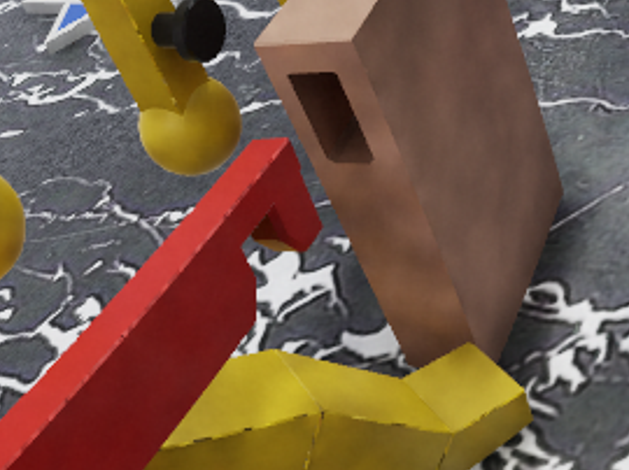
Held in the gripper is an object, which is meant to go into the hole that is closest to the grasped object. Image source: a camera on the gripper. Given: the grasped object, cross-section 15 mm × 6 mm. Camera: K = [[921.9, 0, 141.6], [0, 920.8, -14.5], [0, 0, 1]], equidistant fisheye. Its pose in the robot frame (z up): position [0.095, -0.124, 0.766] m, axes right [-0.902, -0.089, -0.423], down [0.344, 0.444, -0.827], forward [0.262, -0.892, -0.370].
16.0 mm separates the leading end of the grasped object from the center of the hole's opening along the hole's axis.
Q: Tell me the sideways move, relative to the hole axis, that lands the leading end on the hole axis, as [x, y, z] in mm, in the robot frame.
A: [2.1, -1.3, -2.6]
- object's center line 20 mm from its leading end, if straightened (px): (214, 296)
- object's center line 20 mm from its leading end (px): (213, 283)
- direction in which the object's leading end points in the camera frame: [0.56, -0.45, 0.69]
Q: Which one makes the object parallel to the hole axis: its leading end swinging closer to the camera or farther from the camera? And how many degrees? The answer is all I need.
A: 7 degrees closer
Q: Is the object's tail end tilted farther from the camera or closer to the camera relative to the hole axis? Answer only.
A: closer
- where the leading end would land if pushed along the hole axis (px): (341, 106)
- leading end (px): (290, 183)
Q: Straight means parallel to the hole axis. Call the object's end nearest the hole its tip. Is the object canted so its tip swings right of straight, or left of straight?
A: Right
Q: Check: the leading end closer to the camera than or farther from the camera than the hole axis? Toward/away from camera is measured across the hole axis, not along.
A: closer
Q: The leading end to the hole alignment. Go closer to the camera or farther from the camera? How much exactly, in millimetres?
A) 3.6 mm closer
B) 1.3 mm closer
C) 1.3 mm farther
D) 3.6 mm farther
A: D
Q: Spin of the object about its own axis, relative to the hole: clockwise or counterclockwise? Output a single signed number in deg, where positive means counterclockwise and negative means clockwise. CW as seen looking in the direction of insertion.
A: 2
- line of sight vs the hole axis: 50 degrees
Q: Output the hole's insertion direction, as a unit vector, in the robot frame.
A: [-0.52, -0.85, 0.00]
